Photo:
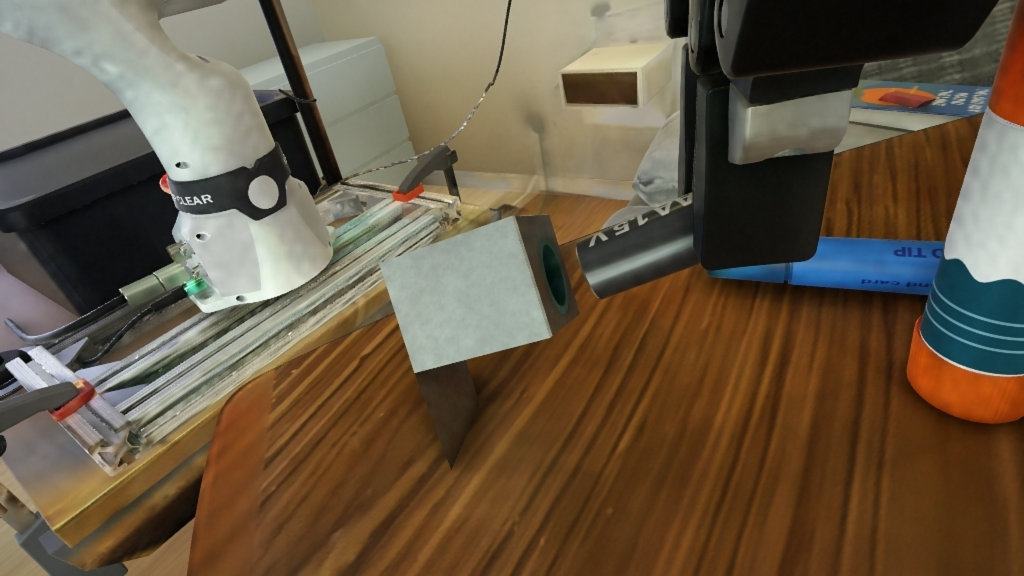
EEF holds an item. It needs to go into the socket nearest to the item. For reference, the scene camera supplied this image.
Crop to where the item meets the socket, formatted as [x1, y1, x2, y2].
[480, 140, 760, 420]
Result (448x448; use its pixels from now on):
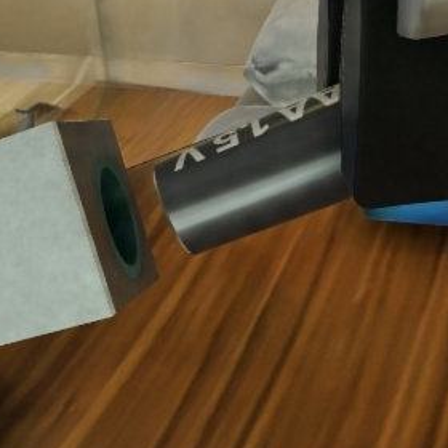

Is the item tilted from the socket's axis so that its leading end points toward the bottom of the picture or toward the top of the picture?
Down

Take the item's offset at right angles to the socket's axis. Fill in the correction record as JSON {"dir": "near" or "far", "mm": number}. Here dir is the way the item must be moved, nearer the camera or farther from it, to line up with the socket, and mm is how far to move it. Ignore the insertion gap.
{"dir": "far", "mm": 7}

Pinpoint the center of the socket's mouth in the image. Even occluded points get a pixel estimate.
(118, 216)

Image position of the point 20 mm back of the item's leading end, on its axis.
(300, 157)

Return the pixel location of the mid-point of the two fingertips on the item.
(414, 143)

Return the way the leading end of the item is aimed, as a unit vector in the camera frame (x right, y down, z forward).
[-0.87, 0.36, 0.34]

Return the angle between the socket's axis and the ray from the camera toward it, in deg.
73 deg

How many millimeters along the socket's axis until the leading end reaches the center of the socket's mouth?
10 mm

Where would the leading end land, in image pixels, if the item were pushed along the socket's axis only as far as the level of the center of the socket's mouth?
(109, 228)

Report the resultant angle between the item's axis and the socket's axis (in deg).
6 deg
